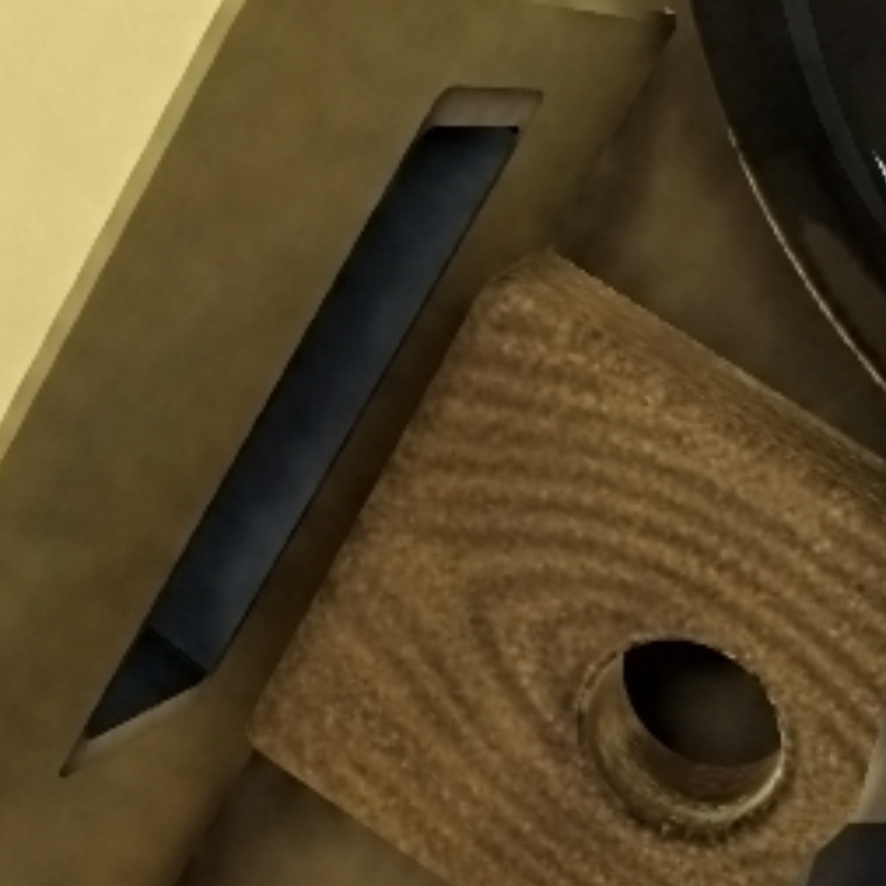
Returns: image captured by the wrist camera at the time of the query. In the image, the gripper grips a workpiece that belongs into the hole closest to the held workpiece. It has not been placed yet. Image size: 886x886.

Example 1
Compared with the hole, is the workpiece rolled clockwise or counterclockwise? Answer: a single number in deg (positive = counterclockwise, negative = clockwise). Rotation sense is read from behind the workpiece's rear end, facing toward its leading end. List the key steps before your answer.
Across its leading end, its midline runs from (265, 710) to (513, 253)
Matched to the hole, that would run from (253, 721) to (523, 249)
So it's rolled about 6° counterclockwise
=> 6
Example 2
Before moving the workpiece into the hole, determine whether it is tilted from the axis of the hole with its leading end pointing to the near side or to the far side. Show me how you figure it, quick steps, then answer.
If it were straight, the workpiece would be seen about 75° from end-on
It's seen about 81° from end-on
Its rear end leans 81 - 75 = 6° to the far side, so its leading end points to the near side
=> Near side
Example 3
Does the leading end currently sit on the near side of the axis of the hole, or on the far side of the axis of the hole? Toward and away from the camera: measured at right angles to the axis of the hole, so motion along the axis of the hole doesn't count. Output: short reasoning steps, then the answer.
Leading end at (384, 492), hole at (305, 429)
Gap along the axis ≈ 3.8 mm
Pushed straight in, it lands at (341, 461)
Its miss has a component of 47.8 px to the far side
Scale that way ≈ 4.26 px/mm
Offset = 47.8 / 4.26 = 11.2 mm
=> Far side
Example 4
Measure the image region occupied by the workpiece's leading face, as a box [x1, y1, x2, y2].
[233, 238, 537, 740]
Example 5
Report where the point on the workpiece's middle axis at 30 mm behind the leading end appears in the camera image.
(752, 735)
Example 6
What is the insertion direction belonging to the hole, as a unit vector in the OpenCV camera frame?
[-0.80, -0.54, 0.26]
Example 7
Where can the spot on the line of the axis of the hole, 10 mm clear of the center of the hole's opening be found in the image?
(427, 518)
